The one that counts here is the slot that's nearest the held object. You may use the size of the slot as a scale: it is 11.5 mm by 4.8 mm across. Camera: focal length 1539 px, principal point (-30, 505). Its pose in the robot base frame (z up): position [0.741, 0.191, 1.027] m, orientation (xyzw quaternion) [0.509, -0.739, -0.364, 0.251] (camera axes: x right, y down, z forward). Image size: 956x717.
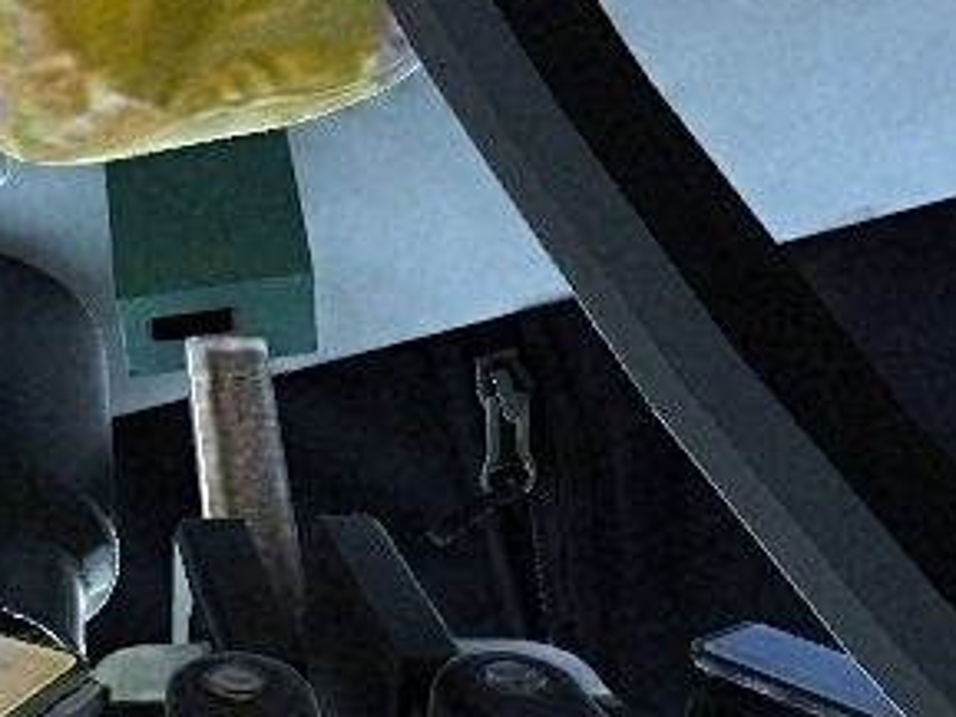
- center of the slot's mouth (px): (193, 325)
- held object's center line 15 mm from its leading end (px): (236, 431)
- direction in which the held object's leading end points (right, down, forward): [0.00, -0.80, 0.60]
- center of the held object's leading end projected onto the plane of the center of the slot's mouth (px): (217, 299)
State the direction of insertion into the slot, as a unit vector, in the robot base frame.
[0.00, 0.00, -1.00]
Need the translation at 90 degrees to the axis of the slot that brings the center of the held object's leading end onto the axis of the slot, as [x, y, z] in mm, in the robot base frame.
[-3.6, 4.3, 0.0]
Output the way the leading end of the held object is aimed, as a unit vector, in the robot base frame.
[0.01, 0.00, -1.00]
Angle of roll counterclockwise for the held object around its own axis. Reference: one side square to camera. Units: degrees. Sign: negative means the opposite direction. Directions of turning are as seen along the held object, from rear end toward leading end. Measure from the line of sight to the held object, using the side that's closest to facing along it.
-12
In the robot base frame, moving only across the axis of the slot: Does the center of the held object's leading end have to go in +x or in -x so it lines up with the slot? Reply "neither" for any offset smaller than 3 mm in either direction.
-x
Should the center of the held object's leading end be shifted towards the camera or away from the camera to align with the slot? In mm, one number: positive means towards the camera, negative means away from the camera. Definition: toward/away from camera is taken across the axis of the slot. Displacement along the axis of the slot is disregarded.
-4
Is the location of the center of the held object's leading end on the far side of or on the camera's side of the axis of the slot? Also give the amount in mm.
4 mm to the camera's side
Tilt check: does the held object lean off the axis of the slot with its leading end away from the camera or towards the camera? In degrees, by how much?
1° towards
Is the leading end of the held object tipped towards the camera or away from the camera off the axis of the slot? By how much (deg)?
1° towards
